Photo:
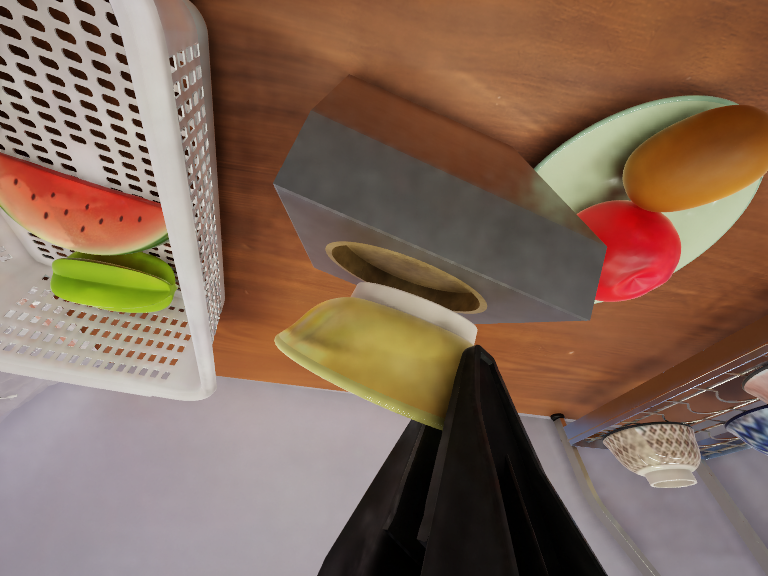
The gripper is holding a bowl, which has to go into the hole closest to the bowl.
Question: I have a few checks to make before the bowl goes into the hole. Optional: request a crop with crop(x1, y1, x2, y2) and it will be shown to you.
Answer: crop(240, 80, 620, 460)
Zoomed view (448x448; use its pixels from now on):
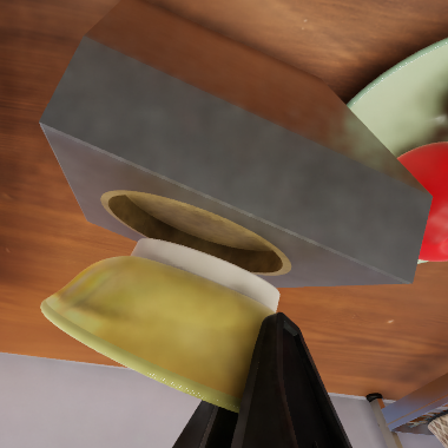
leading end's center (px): (206, 268)
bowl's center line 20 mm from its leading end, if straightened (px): (191, 309)
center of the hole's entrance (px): (191, 239)

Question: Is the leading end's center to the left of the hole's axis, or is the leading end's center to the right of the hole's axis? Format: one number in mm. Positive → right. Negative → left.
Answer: 11.5

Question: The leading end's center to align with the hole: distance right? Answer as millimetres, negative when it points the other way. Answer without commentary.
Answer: -11.5
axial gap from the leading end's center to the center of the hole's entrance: 12.2 mm
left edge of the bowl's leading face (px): (139, 242)
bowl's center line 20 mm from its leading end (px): (191, 308)
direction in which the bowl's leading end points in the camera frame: [0.37, -0.91, 0.18]
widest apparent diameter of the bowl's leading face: 152 px
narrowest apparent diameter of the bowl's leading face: 24 px
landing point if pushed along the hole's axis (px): (215, 244)

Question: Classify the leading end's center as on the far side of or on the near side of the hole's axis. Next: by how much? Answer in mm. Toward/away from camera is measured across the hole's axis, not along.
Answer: Hard to tell from this view: probably between 9.0 mm to the near side and 2.0 mm to the far side. A closer look or another angle would help.

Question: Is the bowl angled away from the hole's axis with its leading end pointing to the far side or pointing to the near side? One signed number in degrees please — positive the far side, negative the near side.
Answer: -1
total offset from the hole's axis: 13.2 mm
